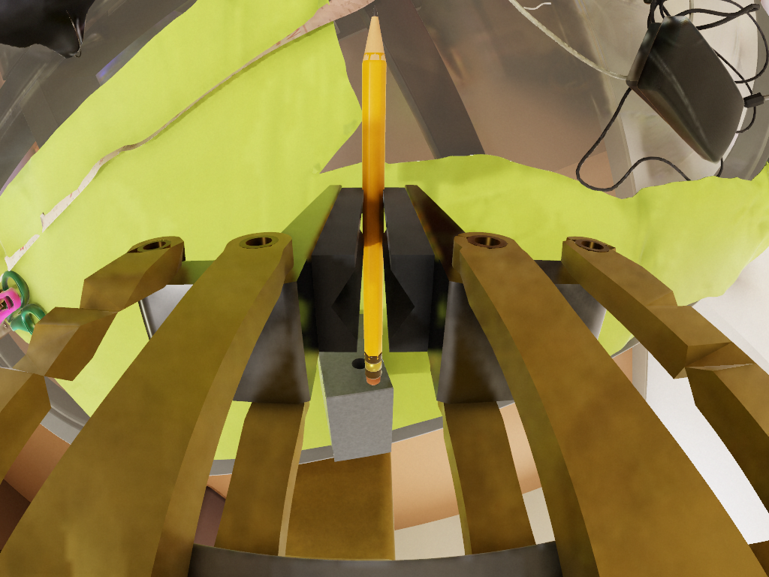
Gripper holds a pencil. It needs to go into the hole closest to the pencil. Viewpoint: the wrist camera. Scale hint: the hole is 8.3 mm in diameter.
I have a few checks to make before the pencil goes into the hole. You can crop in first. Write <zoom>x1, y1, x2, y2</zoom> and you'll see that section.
<zoom>260, 320, 430, 490</zoom>
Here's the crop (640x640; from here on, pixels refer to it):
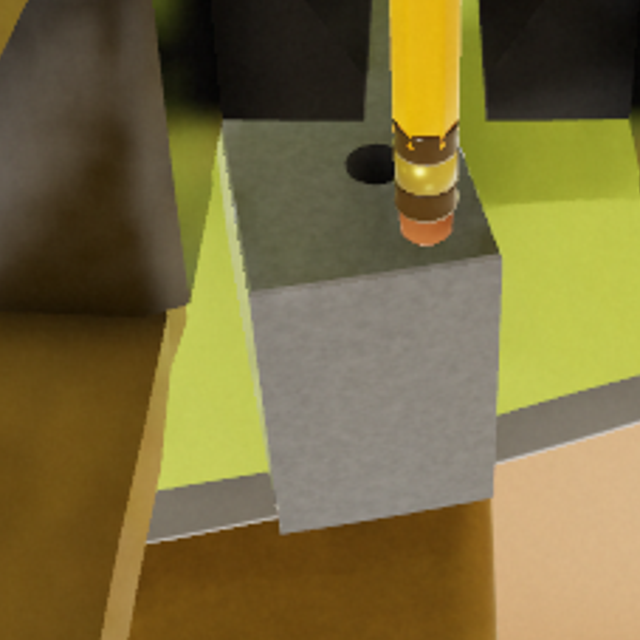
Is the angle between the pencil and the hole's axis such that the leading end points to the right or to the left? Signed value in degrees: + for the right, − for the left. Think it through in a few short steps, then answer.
Leading end at [426, 234]
30 mm back along its center line: [425, 28]
If it were straight, that would be at [424, 26]
The difference has a component of 0.9 px to the right
At about 9.49 px/mm, that's 0.9 / 9.49 = 0.1 mm
Its rear end leans asin(0.1 / 30) = 0° that way
=> 0
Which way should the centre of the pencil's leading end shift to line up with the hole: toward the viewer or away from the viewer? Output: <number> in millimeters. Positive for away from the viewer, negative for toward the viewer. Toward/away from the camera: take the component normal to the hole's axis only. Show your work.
Leading end at [426, 234], hole at [376, 164]
Gap along the axis ≈ 7.4 mm
Pushed straight in, it lands at [426, 278]
Its miss has a component of 115.6 px toward the viewer
Scale that way ≈ 5.33 px/mm
Offset = 115.6 / 5.33 = 21.7 mm
=> +21.7
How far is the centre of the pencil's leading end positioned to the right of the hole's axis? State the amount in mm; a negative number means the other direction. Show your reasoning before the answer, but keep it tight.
Leading end at [426, 234], hole at [376, 164]
Gap along the axis ≈ 7.4 mm
Pushed straight in, it lands at [426, 278]
Its miss has a component of 47.7 px to the right
Scale that way ≈ 7.88 px/mm
Offset = 47.7 / 7.88 = 6.1 mm
=> +6.1
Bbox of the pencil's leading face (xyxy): [400, 216, 452, 252]
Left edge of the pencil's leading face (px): [400, 234]
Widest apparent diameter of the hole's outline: 63 px
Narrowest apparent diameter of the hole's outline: 41 px
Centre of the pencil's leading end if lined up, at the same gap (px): [374, 120]
